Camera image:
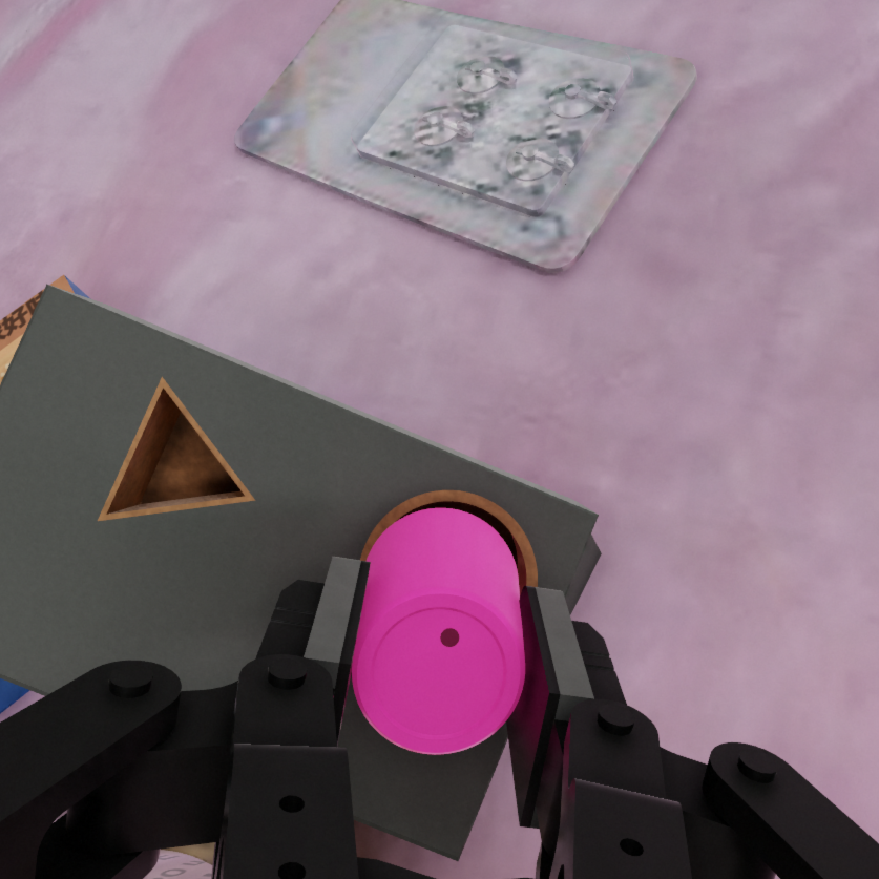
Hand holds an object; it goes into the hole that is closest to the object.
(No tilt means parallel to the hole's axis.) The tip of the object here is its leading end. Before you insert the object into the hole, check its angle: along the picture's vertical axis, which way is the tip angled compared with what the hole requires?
Up
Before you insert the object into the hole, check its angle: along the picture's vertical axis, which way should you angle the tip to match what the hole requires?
Down
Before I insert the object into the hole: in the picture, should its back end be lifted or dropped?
Lifted
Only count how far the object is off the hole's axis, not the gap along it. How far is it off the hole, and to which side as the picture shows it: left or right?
1.7 mm to the left
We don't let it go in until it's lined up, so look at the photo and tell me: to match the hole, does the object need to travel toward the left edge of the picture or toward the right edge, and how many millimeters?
Toward the right edge, 1.7 mm
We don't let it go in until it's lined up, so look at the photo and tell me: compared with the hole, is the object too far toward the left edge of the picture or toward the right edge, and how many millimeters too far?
Toward the left edge, 1.7 mm
